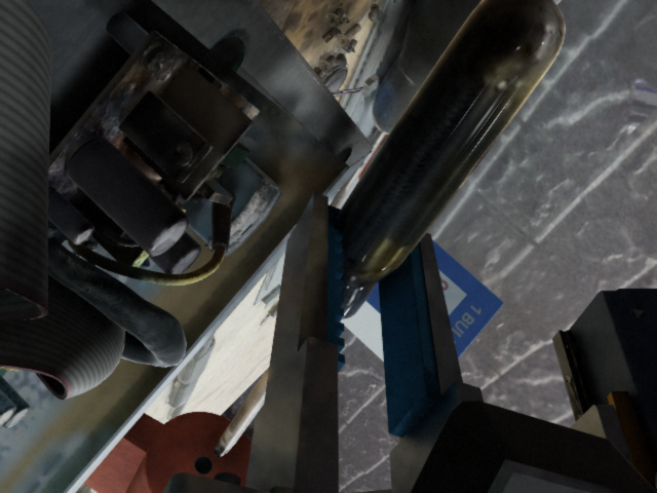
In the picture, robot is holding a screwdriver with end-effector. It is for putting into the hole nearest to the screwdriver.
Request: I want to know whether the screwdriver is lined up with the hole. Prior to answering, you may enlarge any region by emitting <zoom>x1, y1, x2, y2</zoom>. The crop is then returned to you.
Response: <zoom>170, 383, 280, 493</zoom>
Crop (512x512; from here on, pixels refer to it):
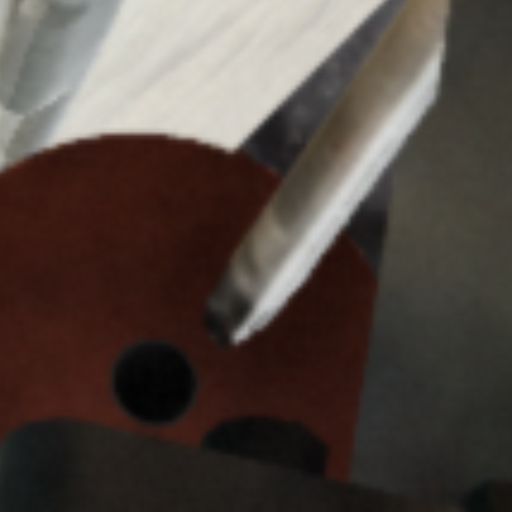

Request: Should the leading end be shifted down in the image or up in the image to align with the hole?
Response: Down

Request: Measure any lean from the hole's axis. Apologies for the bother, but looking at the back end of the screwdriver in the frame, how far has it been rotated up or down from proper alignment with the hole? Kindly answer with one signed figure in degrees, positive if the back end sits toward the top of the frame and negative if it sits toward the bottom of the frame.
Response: +4°

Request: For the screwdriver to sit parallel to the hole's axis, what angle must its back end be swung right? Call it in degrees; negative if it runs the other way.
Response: -2

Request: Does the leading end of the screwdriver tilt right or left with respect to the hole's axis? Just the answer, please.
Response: Left

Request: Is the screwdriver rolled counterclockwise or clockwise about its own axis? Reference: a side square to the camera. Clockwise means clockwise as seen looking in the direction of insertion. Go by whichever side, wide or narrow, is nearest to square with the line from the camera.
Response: Clockwise

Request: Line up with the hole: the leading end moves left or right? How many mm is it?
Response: 4 mm left
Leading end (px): (218, 338)
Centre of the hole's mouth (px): (154, 382)
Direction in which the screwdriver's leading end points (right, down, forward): [-0.40, 0.61, 0.68]
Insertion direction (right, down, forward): [-0.37, 0.57, 0.73]
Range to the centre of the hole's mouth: 26.8 cm
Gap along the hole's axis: 3 mm
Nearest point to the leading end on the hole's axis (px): (164, 368)
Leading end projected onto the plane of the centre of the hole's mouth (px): (208, 352)
